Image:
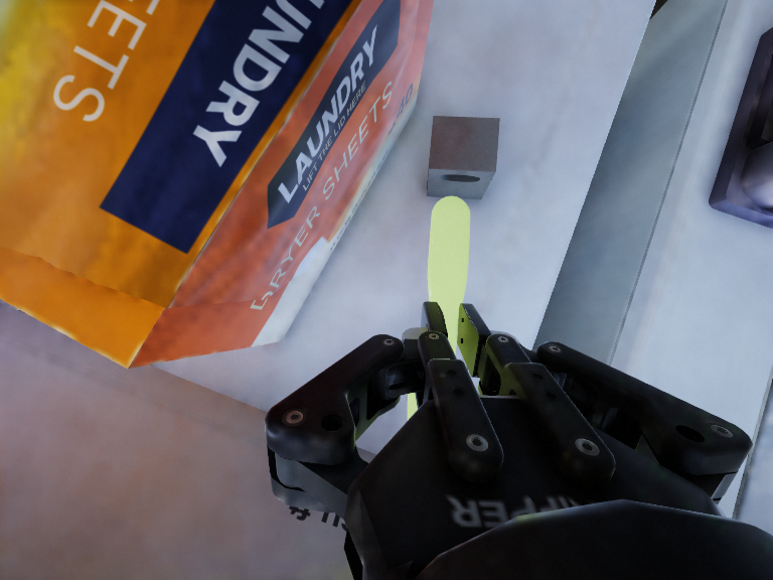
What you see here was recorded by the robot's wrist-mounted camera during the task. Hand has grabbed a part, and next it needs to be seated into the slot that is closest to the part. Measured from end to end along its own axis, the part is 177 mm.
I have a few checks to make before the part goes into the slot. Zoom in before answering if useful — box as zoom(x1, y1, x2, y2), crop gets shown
zoom(350, 160, 540, 350)
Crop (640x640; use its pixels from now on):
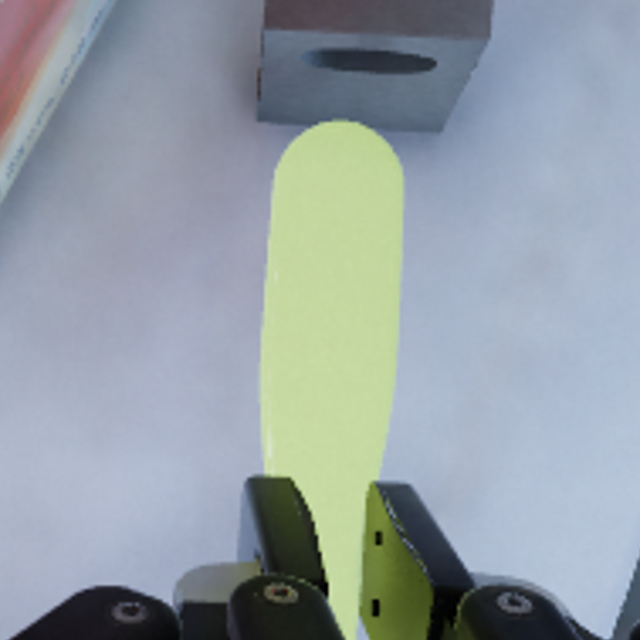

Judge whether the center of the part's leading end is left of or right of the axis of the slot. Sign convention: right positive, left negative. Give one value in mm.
-3

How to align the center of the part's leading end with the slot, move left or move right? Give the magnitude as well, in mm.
3 mm right

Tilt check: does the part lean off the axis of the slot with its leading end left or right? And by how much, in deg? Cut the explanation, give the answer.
0.4° left

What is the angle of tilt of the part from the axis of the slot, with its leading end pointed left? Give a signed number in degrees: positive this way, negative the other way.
0.4

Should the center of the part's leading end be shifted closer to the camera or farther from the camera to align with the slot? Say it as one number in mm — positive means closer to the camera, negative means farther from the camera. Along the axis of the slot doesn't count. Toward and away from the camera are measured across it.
-2

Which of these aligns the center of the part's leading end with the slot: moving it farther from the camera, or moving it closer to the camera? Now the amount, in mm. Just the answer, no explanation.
2 mm farther
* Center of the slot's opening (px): (367, 61)
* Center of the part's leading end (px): (343, 122)
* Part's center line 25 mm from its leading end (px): (331, 266)
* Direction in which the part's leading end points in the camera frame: [0.10, -0.99, 0.10]
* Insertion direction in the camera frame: [0.10, -0.99, 0.10]
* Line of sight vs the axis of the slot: 64.5°

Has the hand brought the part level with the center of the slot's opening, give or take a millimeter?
No
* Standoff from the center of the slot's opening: 12 mm
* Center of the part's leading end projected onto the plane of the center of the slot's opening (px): (348, 56)
